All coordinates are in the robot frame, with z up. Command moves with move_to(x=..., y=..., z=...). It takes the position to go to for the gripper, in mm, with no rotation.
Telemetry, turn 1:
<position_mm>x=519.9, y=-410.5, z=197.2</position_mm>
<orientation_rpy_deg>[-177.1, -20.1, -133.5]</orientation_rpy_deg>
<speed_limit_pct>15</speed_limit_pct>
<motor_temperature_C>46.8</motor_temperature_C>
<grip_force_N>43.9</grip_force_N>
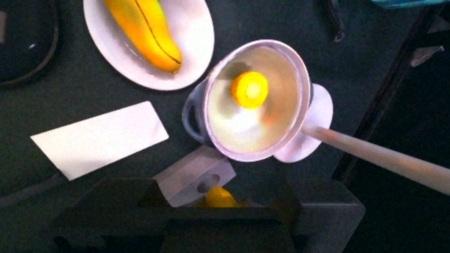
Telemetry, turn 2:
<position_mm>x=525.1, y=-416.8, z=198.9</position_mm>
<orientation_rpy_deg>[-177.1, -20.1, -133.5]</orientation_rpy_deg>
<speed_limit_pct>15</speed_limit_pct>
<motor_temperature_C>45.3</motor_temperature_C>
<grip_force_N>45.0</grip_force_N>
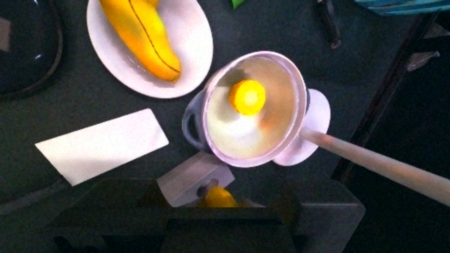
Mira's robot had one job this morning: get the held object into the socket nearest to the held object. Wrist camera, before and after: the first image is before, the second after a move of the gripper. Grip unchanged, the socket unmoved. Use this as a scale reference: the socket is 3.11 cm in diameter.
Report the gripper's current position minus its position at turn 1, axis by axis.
x=5.2, y=-6.3, z=1.7

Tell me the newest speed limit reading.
15%

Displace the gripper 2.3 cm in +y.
move_to(x=525.1, y=-393.8, z=198.9)
